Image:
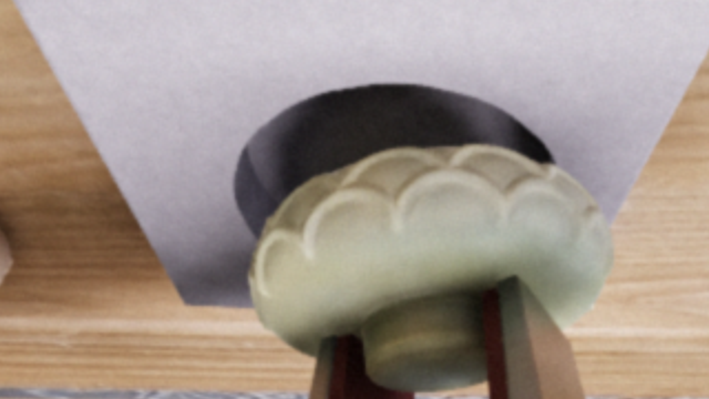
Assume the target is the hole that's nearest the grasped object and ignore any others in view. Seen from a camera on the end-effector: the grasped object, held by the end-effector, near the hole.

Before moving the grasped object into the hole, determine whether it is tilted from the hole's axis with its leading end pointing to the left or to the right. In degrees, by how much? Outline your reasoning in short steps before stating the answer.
Leading end at [423, 241]
20 mm back along its center line: [435, 335]
If it were straight, that would be at [422, 332]
The difference has a component of 12.8 px to the right
At about 5.58 px/mm, that's 12.8 / 5.58 = 2.3 mm
Its rear end leans asin(2.3 / 20) = 7° that way, so its leading end points to the left
Answer: 7° left
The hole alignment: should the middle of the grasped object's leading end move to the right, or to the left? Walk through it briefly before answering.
Leading end at [423, 241], hole at [395, 211]
Gap along the axis ≈ 8.9 mm
Pushed straight in, it lands at [423, 206]
Its miss has a component of 28.2 px to the right
Scale that way ≈ 4.72 px/mm
Offset = 28.2 / 4.72 = 6.0 mm
Answer: Left
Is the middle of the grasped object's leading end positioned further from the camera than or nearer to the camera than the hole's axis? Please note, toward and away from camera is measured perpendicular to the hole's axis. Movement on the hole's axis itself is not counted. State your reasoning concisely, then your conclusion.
Leading end at [423, 241], hole at [395, 211]
Gap along the axis ≈ 8.9 mm
Pushed straight in, it lands at [423, 206]
Its miss has a component of 5.4 px nearer to the camera
Scale that way ≈ 2.94 px/mm
Offset = 5.4 / 2.94 = 1.8 mm
Answer: Nearer
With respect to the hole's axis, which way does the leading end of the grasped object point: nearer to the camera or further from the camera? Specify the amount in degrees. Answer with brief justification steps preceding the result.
Leading end at [423, 241]
20 mm back along its center line: [435, 335]
If it were straight, that would be at [422, 332]
The difference has a component of 3.7 px further from the camera
At about 2.49 px/mm, that's 3.7 / 2.49 = 1.5 mm
Its rear end leans asin(1.5 / 20) = 4° that way, so its leading end points nearer to the camera
Answer: 4° nearer
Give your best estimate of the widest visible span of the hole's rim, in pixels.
328
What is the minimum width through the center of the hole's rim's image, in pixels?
208
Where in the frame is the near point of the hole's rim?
[393, 83]
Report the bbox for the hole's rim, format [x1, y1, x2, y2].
[234, 83, 561, 291]
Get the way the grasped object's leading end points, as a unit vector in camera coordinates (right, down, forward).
[-0.06, -0.83, 0.55]
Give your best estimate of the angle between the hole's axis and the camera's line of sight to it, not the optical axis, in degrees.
52
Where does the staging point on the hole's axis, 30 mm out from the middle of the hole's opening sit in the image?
[389, 341]
